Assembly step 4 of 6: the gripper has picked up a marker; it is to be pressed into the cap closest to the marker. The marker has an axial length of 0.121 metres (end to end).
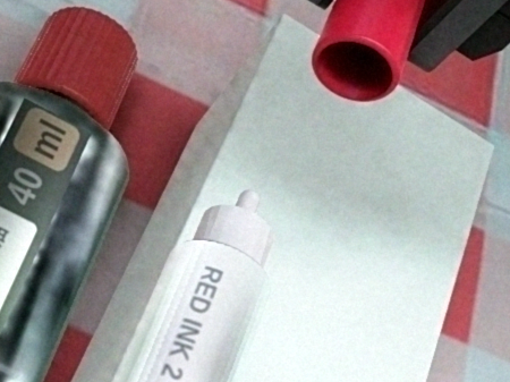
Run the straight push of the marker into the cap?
Not yet. Move the marker 7 mm right and 2 mm towards the camera. Then guide it straight in.

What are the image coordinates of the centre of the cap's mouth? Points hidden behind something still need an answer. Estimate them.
(354, 71)

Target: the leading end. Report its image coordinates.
(252, 191)

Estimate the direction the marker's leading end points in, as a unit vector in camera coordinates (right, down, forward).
[0.33, -0.79, 0.51]

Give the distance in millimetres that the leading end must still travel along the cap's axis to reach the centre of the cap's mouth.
27 mm

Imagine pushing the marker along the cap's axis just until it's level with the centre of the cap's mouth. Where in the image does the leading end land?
(306, 60)

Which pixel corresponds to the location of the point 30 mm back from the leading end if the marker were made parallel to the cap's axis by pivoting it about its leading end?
(181, 365)
